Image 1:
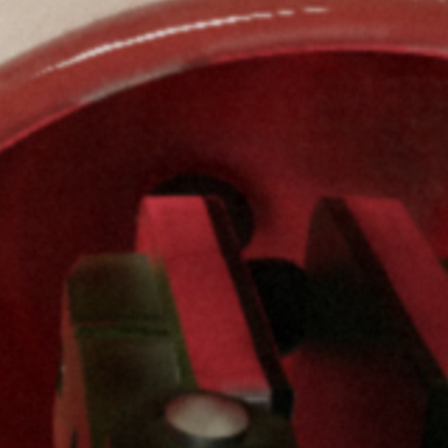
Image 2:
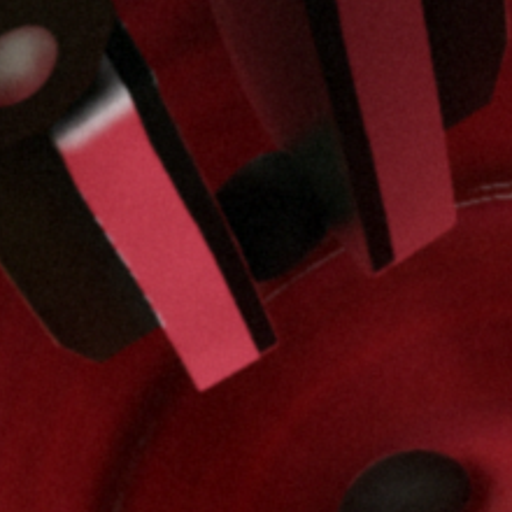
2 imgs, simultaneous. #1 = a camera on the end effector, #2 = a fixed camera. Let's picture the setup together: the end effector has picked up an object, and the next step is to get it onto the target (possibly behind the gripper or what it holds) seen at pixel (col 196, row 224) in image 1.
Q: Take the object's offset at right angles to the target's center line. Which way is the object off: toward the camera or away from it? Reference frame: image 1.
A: Toward the camera, 4.5 mm.
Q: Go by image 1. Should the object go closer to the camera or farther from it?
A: Farther
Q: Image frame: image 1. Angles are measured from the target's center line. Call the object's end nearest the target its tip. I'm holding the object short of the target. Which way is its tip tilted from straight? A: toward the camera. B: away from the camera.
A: A
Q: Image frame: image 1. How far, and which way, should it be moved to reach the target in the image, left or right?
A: 4.0 mm left
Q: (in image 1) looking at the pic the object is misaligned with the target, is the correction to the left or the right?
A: to the left
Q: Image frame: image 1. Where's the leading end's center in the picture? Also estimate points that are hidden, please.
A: (256, 297)
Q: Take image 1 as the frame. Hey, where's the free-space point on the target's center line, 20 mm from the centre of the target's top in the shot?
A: (210, 295)
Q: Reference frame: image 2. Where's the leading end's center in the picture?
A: (272, 230)
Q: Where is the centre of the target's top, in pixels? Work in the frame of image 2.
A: (389, 485)
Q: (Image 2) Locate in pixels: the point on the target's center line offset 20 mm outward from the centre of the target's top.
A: (327, 384)
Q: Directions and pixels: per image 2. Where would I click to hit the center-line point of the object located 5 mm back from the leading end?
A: (254, 197)
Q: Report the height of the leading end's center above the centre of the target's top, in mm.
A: 34.1 mm
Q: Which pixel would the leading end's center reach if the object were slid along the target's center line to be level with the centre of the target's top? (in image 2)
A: (386, 428)
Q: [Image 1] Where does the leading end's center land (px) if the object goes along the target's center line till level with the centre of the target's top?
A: (225, 174)
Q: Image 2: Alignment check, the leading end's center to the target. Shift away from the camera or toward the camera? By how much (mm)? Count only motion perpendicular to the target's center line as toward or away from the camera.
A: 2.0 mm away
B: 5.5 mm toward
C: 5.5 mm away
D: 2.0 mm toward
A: B
